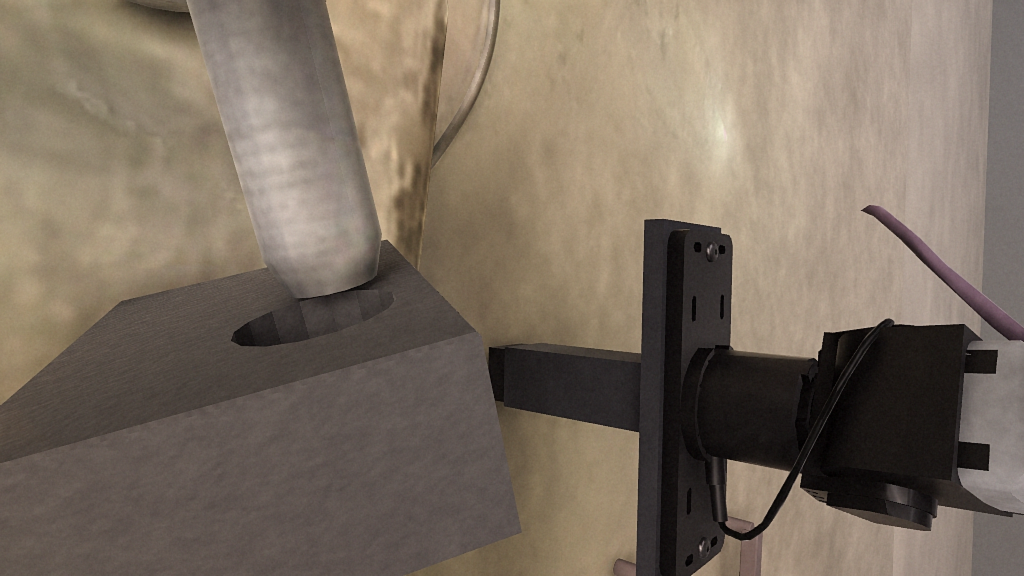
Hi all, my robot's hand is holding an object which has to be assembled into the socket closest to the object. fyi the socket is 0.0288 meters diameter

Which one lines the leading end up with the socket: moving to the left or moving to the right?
left
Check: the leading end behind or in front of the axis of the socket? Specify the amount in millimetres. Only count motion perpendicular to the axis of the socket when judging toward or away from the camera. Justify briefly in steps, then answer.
Leading end at (333, 283), socket at (315, 315)
Gap along the axis ≈ 1.2 mm
Pushed straight in, it lands at (335, 289)
Its miss has a component of 20.0 px away from the viewer
Scale that way ≈ 1.14 px/mm
Offset = 20.0 / 1.14 = 17.5 mm
Final answer: behind, 17.5 mm
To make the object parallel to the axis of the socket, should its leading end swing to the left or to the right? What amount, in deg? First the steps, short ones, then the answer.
Leading end at (333, 283)
30 mm back along its center line: (294, 137)
If it were straight, that would be at (295, 137)
The difference has a component of 0.5 px to the left
At about 5.33 px/mm, that's 0.5 / 5.33 = 0.1 mm
Its rear end leans asin(0.1 / 30) = 0° that way
Final answer: 0 deg
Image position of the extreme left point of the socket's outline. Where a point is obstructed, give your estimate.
(230, 337)
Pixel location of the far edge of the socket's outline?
(312, 298)
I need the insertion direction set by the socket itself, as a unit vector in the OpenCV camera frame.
[0.18, 0.95, 0.26]
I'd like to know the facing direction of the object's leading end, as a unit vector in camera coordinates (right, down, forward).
[0.18, 0.95, 0.26]
